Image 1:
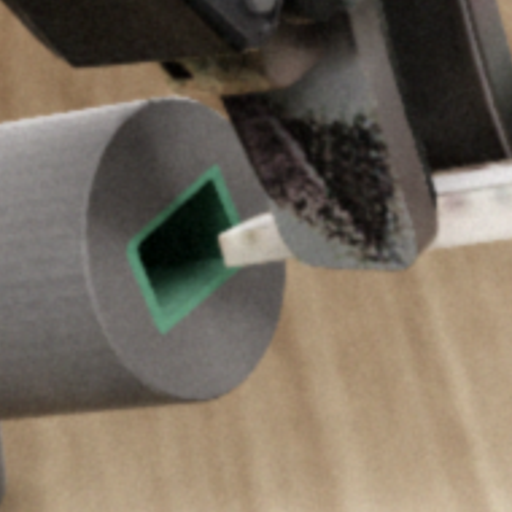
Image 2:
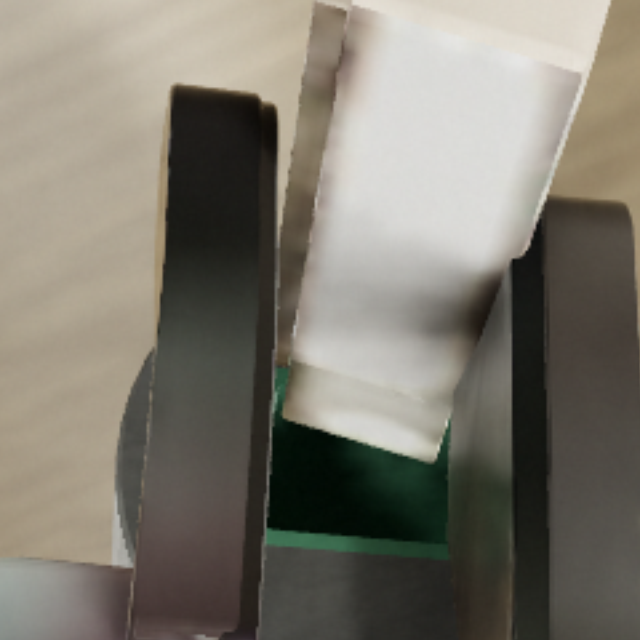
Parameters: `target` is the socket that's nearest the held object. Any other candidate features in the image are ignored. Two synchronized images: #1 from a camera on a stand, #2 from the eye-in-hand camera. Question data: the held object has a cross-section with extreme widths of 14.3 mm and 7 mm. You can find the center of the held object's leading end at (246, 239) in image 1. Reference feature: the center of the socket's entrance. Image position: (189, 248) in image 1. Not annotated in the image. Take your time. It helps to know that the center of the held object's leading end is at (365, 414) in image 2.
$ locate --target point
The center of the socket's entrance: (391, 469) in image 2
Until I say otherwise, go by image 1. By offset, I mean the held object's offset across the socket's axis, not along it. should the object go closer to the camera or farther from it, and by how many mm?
closer to the camera, 2.9 mm

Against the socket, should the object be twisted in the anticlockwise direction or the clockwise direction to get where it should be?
anticlockwise

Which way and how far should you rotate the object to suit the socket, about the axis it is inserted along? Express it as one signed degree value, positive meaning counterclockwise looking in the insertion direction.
+11°

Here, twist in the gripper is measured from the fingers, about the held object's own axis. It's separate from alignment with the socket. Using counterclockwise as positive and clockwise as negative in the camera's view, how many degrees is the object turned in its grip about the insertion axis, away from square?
-13°

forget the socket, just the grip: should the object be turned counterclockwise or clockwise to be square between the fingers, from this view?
counterclockwise

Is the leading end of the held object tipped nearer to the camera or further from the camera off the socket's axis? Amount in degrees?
0 degrees
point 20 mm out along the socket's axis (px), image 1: (306, 233)
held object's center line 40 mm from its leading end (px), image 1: (494, 203)
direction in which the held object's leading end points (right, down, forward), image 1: [-0.73, 0.09, 0.68]
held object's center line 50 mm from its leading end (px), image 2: (453, 63)
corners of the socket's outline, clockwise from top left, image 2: (274, 382), (521, 413), (510, 558), (256, 527)
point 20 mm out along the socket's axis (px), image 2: (425, 361)
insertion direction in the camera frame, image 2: [-0.14, 0.46, 0.88]
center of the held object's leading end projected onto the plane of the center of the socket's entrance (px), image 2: (355, 453)
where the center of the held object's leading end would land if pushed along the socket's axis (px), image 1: (203, 245)
